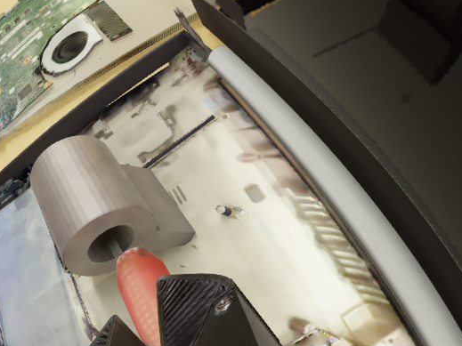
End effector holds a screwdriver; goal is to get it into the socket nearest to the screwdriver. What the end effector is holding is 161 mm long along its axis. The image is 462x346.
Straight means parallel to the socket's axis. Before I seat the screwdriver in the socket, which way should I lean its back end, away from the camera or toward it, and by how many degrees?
Away from the camera, by 3 degrees.
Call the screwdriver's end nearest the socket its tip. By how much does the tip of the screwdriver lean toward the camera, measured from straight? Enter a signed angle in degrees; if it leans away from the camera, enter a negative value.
-3°
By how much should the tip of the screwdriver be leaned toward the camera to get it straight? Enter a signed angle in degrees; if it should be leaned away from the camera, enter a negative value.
3°
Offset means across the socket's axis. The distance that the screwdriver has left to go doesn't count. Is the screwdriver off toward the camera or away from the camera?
toward the camera
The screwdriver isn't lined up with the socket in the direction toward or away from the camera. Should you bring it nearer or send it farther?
Farther
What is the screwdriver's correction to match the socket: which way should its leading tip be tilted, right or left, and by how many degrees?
Left, 2 degrees
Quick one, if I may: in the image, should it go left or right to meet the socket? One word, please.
left
